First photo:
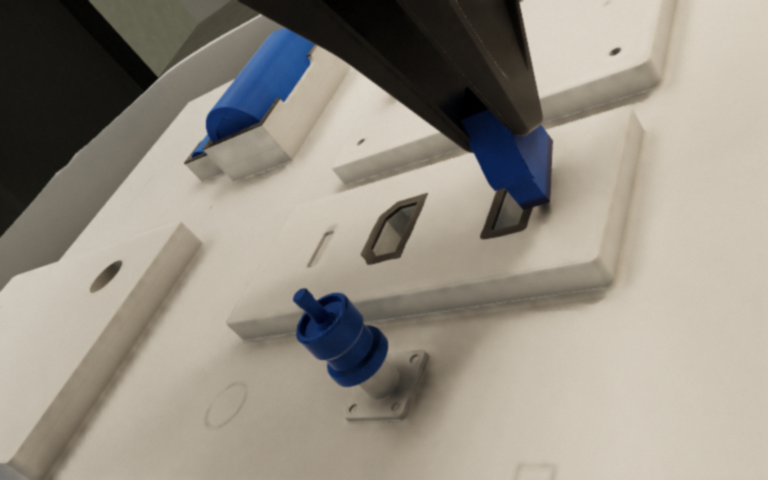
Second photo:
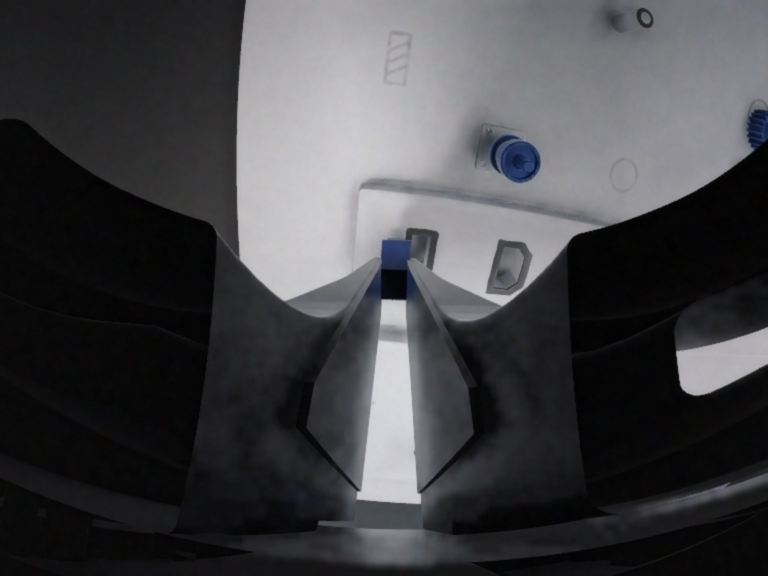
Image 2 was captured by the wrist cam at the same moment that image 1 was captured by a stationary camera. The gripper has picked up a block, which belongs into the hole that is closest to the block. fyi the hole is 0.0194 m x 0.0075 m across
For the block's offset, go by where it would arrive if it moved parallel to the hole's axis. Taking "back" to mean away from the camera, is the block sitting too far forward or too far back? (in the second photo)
too far forward

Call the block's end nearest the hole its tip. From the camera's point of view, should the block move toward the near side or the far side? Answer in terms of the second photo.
Toward the far side.

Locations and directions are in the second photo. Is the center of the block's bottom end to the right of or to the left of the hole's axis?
Left

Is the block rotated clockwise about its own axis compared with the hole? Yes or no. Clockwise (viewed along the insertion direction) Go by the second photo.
No

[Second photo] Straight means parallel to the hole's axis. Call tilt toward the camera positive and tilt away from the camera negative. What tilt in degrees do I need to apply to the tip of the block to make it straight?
+10°

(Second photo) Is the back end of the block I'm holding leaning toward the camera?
Yes.
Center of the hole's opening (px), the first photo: (514, 198)
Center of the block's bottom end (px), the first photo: (538, 174)
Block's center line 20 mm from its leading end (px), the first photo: (493, 116)
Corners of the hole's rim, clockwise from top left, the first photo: (510, 174), (537, 166), (518, 224), (490, 230)
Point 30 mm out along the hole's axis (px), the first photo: (447, 100)
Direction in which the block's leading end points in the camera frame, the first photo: [0.59, 0.55, 0.59]
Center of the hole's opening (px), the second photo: (418, 259)
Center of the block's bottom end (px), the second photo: (395, 262)
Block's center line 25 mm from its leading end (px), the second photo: (394, 283)
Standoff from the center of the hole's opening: 0.0045 m
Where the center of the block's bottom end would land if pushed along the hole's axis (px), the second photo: (395, 257)
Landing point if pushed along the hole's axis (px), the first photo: (547, 188)

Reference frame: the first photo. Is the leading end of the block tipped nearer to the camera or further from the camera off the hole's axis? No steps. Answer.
Further

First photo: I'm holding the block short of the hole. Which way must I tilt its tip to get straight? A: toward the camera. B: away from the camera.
A
